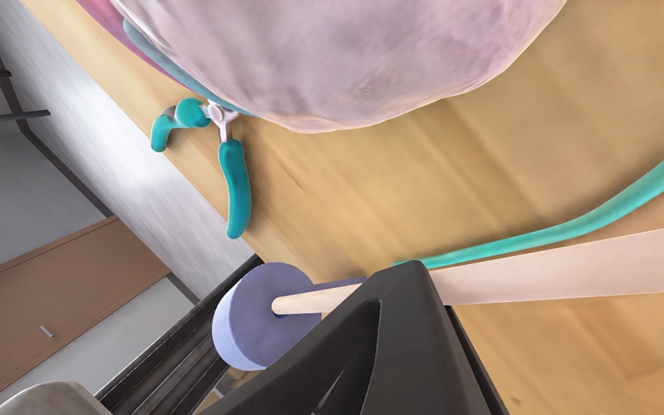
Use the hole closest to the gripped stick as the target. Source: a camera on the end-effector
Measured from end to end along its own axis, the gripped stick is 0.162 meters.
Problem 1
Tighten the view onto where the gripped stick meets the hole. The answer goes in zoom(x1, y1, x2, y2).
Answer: zoom(220, 260, 320, 360)
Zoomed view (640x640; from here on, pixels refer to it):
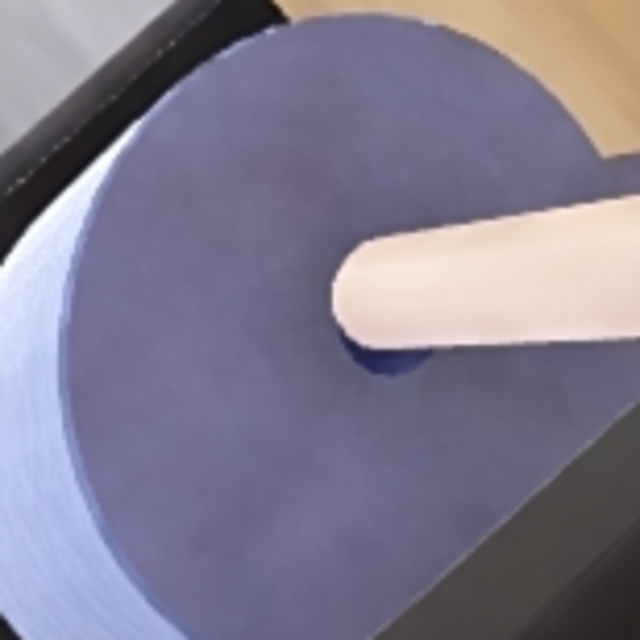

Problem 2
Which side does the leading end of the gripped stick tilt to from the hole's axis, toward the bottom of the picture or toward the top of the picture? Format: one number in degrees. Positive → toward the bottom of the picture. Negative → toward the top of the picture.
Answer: -9
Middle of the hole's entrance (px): (391, 312)
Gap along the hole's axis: 10 mm
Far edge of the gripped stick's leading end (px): (399, 276)
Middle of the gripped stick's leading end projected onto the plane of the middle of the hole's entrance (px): (314, 320)
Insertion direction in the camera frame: [-0.56, 0.50, 0.66]
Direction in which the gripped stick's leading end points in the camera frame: [-0.60, 0.36, 0.71]
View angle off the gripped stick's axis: 25°
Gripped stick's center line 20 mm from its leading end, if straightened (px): (482, 230)

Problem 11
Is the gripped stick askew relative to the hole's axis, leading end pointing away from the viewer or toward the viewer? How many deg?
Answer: 2° away

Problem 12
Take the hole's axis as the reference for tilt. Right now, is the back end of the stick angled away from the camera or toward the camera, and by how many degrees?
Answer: Toward the camera, 2 degrees
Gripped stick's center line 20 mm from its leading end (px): (491, 278)
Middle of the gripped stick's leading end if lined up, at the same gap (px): (442, 287)
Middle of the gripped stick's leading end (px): (363, 294)

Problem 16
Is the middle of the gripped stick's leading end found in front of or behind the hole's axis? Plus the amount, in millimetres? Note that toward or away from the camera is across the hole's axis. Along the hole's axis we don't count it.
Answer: 6 mm in front

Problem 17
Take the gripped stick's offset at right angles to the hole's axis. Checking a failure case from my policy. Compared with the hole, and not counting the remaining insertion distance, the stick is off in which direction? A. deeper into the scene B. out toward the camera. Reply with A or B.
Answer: B
